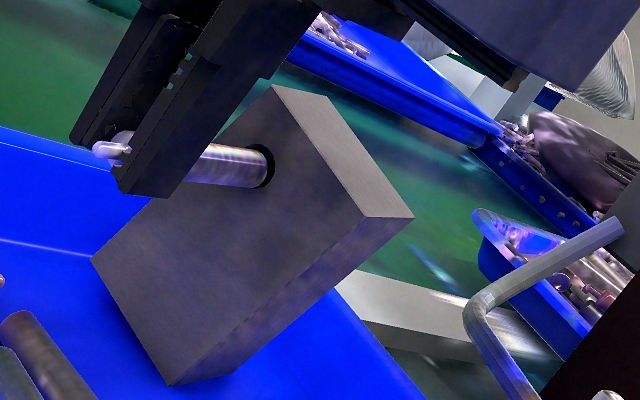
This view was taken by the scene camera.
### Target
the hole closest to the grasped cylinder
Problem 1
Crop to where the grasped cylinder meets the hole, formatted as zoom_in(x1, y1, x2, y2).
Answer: zoom_in(200, 90, 310, 200)
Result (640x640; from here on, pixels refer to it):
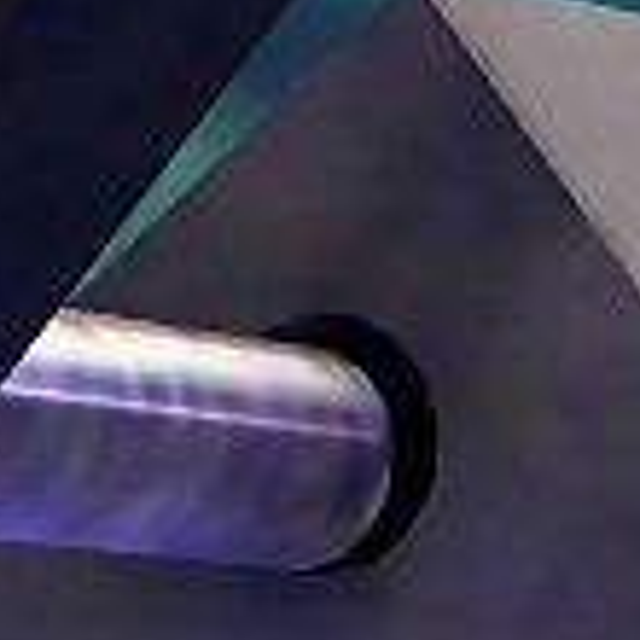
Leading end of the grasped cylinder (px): [305, 459]
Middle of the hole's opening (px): [322, 444]
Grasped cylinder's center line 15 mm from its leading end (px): [125, 436]
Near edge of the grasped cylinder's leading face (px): [400, 467]
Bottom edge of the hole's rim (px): [310, 577]
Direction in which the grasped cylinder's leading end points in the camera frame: [0.50, 0.05, 0.86]
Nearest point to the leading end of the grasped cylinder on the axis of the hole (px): [306, 443]
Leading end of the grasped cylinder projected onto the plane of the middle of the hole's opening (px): [321, 460]
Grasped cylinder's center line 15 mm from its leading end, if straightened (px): [141, 444]
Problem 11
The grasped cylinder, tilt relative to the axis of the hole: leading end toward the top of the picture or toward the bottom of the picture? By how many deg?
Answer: 1° down
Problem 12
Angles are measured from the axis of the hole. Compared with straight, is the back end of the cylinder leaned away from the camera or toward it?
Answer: Away from the camera
